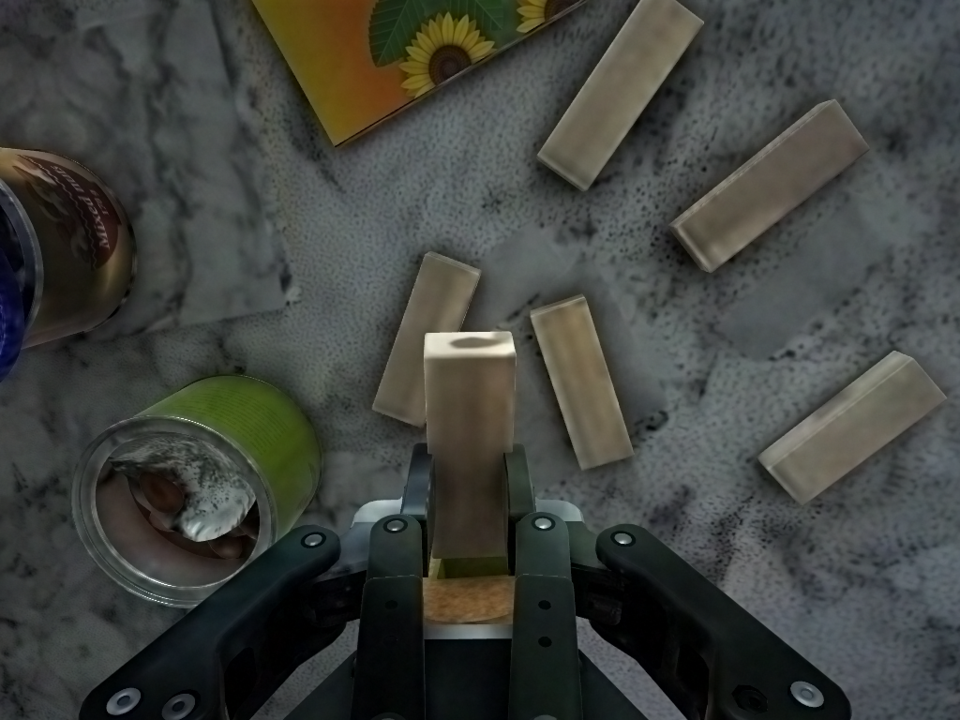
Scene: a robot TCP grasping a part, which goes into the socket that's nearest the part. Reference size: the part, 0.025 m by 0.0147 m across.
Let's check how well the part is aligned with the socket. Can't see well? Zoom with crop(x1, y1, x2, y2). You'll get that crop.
crop(260, 240, 680, 660)
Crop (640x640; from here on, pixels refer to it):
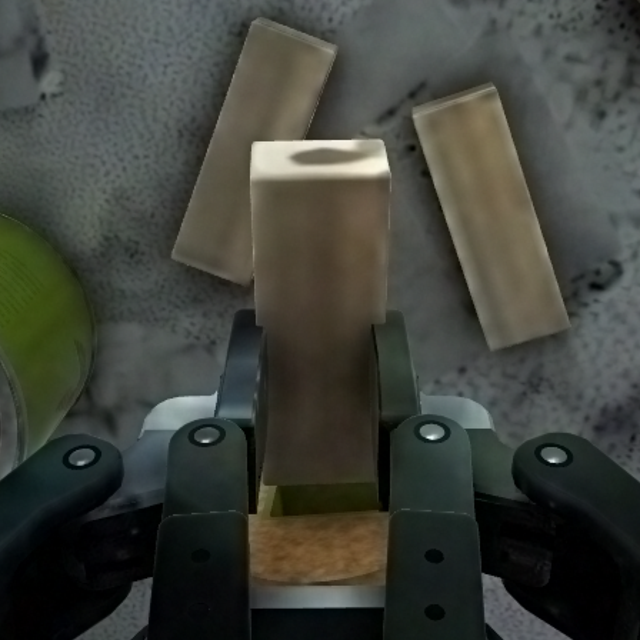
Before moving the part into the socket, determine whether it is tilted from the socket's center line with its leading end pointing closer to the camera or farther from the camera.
Farther
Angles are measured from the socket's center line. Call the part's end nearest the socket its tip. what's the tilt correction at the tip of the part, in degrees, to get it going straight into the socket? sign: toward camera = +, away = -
+16°
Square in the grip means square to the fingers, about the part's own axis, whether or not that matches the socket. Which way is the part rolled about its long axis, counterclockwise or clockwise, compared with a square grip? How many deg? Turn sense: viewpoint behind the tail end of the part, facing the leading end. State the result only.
Counterclockwise, 3°
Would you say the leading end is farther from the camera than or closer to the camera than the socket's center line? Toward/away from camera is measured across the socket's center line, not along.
Closer
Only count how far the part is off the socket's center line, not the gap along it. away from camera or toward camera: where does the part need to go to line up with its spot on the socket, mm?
away from camera, 10.1 mm
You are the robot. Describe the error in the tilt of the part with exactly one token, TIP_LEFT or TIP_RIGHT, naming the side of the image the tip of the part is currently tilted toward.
TIP_LEFT
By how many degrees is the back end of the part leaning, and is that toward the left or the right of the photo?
6°, toward the right.
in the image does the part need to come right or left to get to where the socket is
right
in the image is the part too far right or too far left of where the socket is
too far left
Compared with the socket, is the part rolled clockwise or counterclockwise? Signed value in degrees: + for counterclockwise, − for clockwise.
6
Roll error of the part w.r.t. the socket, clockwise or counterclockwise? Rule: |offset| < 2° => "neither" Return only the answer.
Counterclockwise
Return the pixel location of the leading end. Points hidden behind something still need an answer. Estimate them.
(319, 460)
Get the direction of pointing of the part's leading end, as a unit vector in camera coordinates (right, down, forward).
[-0.01, 0.87, 0.49]
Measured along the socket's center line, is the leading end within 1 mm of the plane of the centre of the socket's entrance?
No
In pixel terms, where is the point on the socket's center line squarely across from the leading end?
(320, 437)
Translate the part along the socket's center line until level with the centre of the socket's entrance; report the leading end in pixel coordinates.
(328, 519)
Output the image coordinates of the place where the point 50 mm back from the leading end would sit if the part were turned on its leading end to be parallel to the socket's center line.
(290, 244)
